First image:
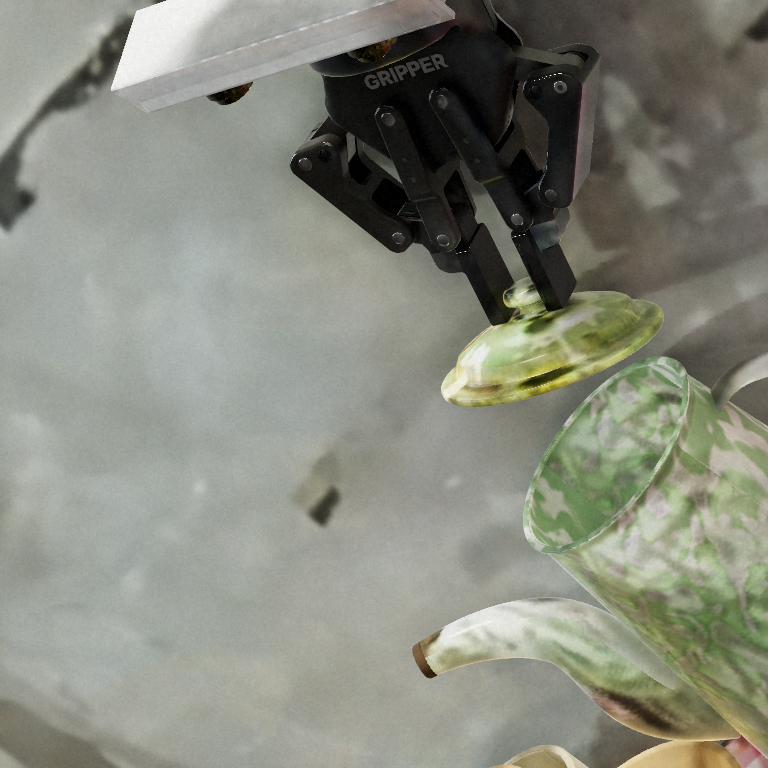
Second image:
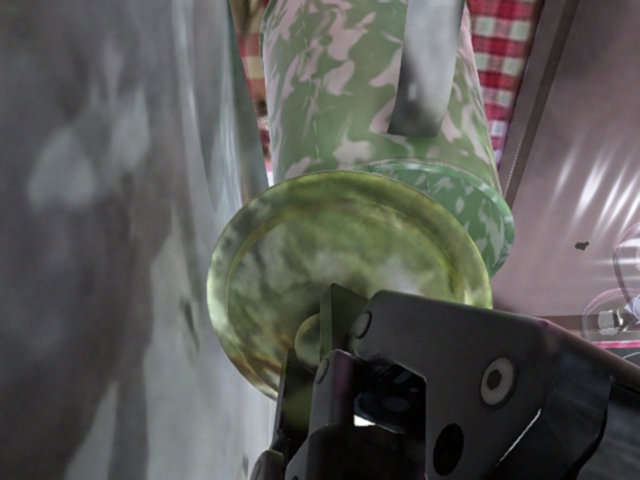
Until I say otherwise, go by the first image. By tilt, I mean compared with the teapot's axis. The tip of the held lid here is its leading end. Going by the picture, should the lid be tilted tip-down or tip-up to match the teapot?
tip-up

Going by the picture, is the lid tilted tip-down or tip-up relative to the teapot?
tip-down

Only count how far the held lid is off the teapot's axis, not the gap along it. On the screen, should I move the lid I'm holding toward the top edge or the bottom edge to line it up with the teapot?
bottom

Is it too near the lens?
No

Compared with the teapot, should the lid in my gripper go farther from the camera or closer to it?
It should go closer to the camera.

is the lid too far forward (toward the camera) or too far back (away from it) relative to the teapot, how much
too far back, 19 mm
